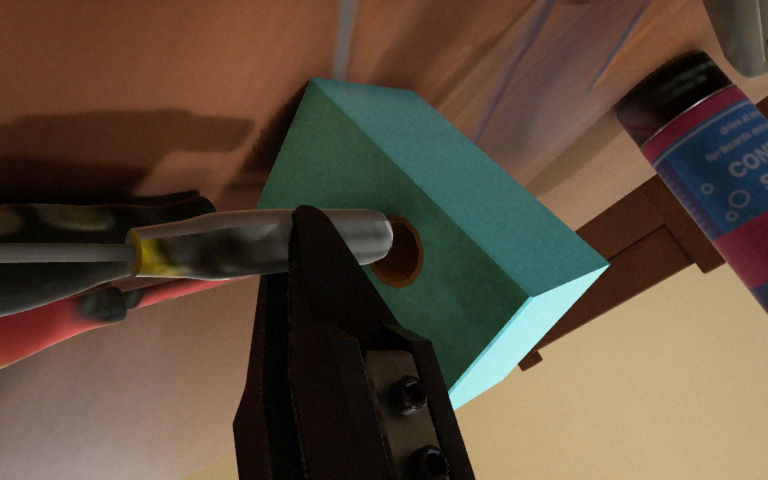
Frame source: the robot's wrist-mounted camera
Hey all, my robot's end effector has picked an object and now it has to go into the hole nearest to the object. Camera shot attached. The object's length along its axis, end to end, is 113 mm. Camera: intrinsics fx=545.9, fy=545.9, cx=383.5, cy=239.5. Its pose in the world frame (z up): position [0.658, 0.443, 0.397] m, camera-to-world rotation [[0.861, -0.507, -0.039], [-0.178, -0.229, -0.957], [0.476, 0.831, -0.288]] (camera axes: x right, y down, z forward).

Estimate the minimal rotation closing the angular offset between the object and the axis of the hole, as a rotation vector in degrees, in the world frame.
[5, 3, -1]

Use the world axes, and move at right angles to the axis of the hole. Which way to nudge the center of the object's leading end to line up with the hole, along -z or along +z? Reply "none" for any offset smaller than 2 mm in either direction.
+z

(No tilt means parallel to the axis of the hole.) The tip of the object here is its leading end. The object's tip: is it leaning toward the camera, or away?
toward

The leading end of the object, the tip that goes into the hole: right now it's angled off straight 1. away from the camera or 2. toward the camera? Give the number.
2

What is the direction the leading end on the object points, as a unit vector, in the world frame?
[0.60, -0.79, 0.10]

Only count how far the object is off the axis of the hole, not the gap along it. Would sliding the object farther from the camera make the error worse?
No

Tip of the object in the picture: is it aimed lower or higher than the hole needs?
lower

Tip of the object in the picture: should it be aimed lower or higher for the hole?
higher

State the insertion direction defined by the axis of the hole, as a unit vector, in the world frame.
[0.60, -0.80, 0.00]

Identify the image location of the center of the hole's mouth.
[393, 251]

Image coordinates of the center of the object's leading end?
[379, 235]

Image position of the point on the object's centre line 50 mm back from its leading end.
[168, 245]

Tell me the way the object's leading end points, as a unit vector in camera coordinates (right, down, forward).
[0.71, -0.04, 0.71]

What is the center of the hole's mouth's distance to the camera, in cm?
13.2 cm

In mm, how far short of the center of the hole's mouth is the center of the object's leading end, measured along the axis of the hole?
5.0 mm

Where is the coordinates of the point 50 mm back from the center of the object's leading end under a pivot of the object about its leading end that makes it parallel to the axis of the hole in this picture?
[179, 269]

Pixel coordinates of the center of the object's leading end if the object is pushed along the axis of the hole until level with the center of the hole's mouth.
[393, 233]
